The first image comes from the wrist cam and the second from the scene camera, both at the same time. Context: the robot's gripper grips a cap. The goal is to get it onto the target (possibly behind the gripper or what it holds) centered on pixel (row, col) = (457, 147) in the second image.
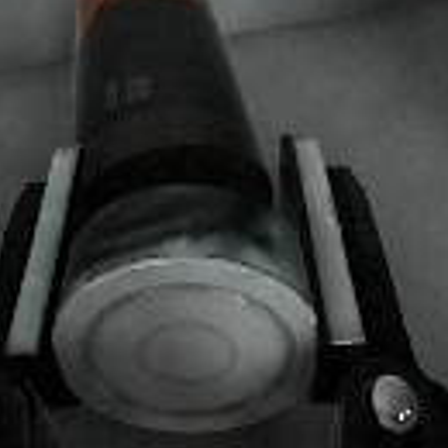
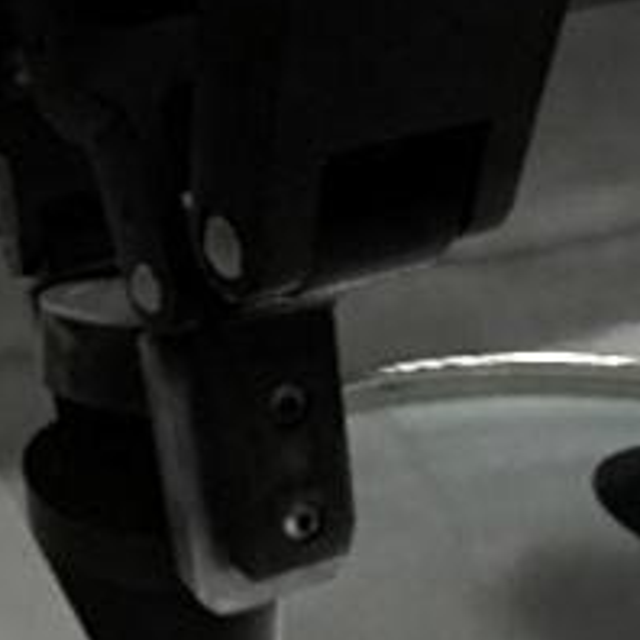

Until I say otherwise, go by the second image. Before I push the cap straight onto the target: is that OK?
No. Swing the cap's rear end 3.4 degrees left and 11.4 degrees toward the camera, pivoting on its leading end. Move the cap 4 mm left and 1 mm toward the camera. Then guide it straight on.
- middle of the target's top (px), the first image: (174, 215)
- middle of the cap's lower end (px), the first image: (187, 273)
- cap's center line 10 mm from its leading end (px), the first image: (187, 335)
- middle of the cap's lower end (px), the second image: (172, 378)
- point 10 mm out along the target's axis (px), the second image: (145, 402)
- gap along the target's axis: 14 mm
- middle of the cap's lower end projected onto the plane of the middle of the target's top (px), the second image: (174, 453)
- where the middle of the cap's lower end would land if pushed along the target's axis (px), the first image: (176, 201)
